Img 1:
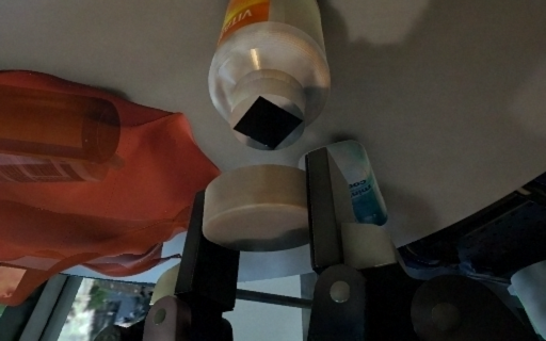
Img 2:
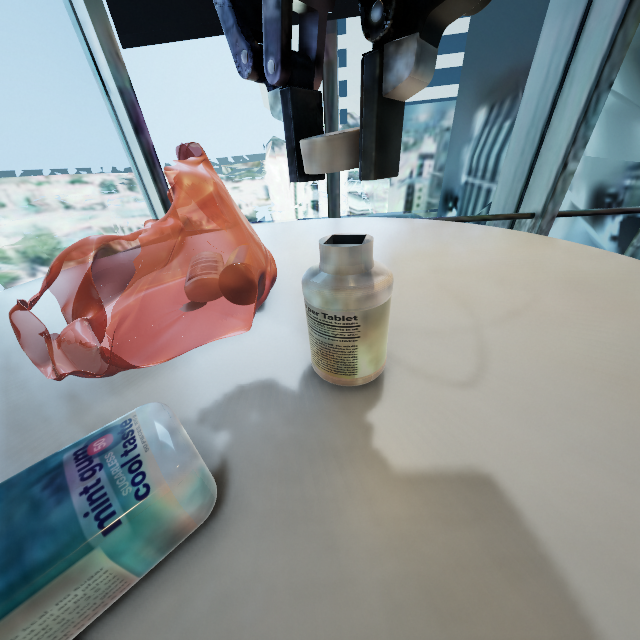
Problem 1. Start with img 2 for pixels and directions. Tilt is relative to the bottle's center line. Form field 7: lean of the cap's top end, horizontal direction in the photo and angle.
Left, 4.5°

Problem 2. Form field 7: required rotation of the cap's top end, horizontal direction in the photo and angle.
Right, 4.5°

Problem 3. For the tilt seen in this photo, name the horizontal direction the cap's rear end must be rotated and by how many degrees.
Right, 4.5°

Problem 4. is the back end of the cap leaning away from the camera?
no
